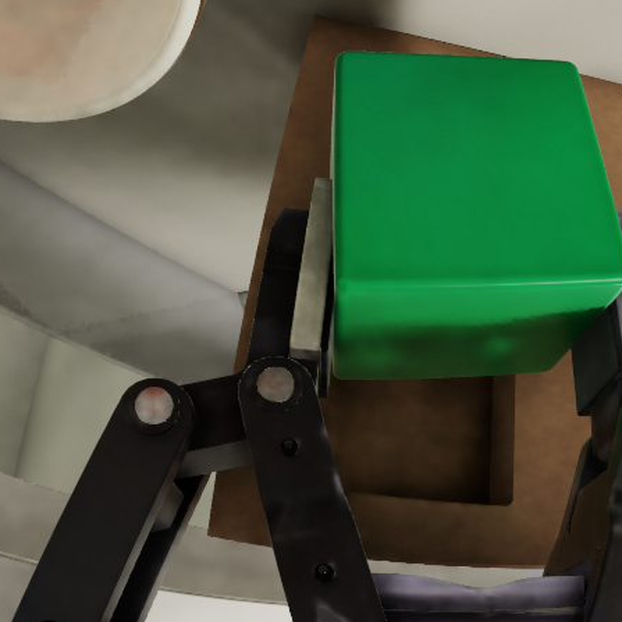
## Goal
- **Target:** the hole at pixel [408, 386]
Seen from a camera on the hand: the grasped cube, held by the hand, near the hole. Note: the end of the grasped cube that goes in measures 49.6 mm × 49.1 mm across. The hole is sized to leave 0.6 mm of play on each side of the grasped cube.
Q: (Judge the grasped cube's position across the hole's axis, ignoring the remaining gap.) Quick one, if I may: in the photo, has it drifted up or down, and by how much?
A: Up, 25.4 mm

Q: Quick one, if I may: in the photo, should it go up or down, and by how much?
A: Down, 25.4 mm

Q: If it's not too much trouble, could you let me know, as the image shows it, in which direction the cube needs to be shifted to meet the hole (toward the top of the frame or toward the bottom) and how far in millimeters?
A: Toward the bottom of the frame, 25.4 mm

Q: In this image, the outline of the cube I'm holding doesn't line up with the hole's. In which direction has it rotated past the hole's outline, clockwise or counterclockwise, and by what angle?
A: Counterclockwise, 9°.

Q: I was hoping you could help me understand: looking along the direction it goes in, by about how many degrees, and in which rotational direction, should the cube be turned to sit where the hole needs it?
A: 9° clockwise

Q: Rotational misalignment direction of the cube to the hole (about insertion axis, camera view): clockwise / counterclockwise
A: counterclockwise

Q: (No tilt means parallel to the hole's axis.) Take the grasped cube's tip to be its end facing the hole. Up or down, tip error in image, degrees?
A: Down 2°

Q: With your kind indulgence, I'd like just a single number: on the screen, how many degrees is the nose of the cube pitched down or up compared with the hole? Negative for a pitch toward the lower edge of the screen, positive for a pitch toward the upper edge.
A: -2°

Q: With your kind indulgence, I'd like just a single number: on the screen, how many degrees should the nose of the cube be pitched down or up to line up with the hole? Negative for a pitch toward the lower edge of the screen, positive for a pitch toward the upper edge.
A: +2°

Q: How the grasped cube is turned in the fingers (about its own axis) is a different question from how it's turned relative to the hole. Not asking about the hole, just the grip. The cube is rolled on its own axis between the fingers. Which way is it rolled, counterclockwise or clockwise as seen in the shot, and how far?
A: Counterclockwise, 7°

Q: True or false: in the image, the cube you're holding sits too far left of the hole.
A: False

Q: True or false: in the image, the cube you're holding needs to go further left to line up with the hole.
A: True

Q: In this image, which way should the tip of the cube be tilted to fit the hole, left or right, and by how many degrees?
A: Left, 6 degrees
